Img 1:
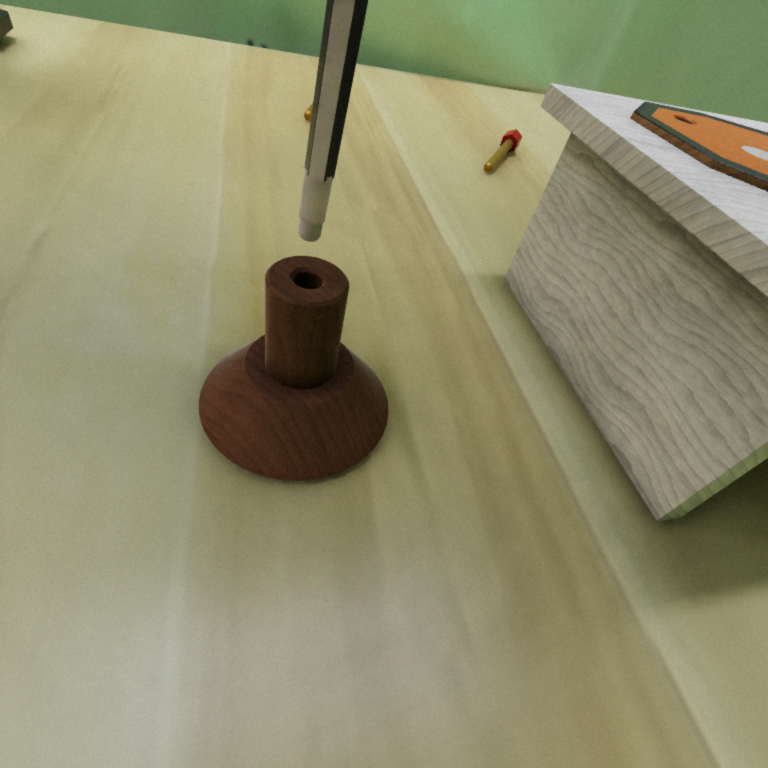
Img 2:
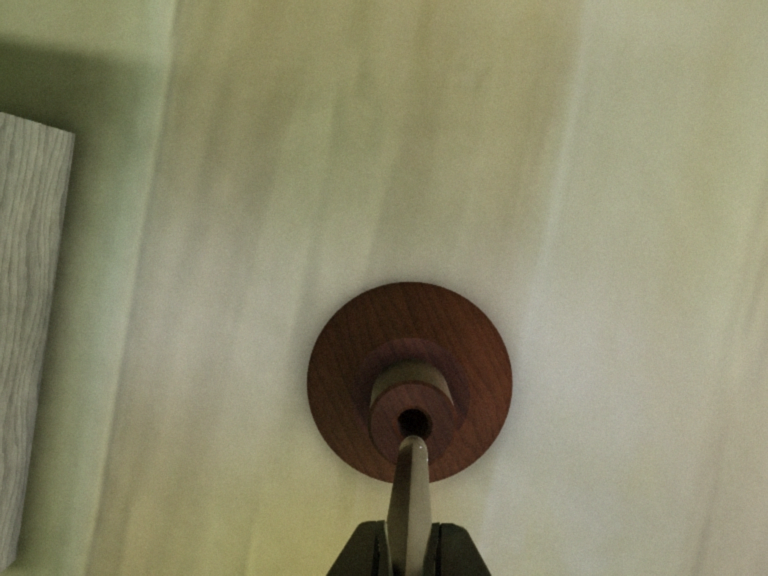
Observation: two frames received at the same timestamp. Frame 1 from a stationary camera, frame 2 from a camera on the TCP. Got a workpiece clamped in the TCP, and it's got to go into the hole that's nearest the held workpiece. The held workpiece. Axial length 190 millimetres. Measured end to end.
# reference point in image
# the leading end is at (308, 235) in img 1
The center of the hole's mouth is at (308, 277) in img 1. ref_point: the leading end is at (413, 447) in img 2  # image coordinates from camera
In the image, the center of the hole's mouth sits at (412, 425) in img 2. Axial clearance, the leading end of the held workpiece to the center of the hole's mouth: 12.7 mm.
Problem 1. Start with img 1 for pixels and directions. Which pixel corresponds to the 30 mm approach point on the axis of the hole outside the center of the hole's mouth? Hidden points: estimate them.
(316, 182)
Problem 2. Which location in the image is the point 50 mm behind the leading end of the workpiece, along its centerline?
(341, 38)
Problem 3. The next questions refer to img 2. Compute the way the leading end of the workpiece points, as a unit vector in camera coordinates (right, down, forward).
[0.04, 0.06, 1.00]
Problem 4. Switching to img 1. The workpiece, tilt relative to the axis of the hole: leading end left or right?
left
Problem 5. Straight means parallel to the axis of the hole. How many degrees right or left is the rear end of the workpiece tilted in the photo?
4° right.
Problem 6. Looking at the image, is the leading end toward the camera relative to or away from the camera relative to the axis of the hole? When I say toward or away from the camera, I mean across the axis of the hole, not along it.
away
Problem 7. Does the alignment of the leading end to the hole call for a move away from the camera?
no
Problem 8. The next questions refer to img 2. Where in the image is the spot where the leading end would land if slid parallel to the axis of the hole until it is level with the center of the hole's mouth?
(412, 434)
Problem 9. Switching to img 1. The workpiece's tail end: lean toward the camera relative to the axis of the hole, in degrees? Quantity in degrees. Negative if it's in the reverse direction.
7
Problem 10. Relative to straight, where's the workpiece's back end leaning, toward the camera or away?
It's leaning toward the camera.
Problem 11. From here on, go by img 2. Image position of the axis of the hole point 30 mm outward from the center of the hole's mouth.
(414, 455)
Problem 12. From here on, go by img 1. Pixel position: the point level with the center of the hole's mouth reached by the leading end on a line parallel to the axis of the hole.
(306, 272)
